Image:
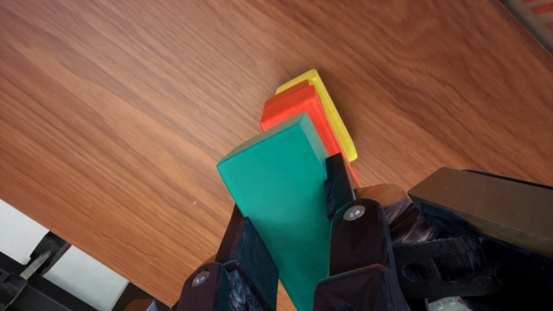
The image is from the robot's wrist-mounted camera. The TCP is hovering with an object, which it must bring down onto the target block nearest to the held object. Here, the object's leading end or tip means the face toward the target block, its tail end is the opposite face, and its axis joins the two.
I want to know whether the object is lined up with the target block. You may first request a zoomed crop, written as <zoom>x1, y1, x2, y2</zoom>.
<zoom>160, 0, 430, 270</zoom>
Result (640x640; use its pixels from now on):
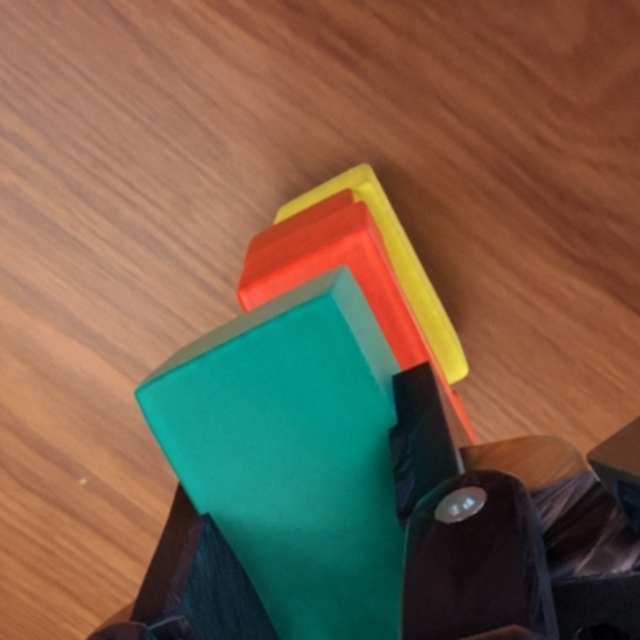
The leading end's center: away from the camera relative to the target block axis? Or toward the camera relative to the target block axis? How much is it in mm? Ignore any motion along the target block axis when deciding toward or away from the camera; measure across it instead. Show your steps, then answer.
Leading end at [351, 468], target block at [364, 390]
Gap along the axis ≈ 38.4 mm
Pushed straight on, it lands at [349, 376]
Its miss has a component of 14.9 px toward the camera
Scale that way ≈ 4.62 px/mm
Offset = 14.9 / 4.62 = 3.2 mm
Answer: Toward, 3.2 mm
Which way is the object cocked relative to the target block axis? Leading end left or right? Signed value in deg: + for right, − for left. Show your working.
Leading end at [351, 468]
20 mm back along its center line: [343, 519]
If it were straight, that would be at [352, 538]
The difference has a component of 8.5 px left
At about 7.3 px/mm, that's 8.5 / 7.3 = 1.2 mm
Its tail end leans asin(1.2 / 20) = 3° that way, so its leading end points right
Answer: 3
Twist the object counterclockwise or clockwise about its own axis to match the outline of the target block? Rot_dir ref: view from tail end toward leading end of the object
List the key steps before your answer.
Across its leading end, its midline runs from [272, 504] to [434, 431]
Matched to the target block, that would run from [270, 501] to [435, 433]
So it's rolled about 2° counterclockwise
Answer: Clockwise
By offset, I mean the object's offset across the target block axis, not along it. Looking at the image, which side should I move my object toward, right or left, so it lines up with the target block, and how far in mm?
Right, 2.8 mm
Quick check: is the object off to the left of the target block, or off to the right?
It's off to the left.
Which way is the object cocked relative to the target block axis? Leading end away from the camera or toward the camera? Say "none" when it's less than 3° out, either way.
Away
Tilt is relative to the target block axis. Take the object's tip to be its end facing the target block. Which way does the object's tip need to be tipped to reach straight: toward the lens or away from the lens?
Toward the lens, by 8°.
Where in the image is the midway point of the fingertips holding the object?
[335, 470]
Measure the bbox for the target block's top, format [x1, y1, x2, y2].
[229, 226, 490, 533]
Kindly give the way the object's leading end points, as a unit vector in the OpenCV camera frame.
[0.14, -0.24, 0.96]
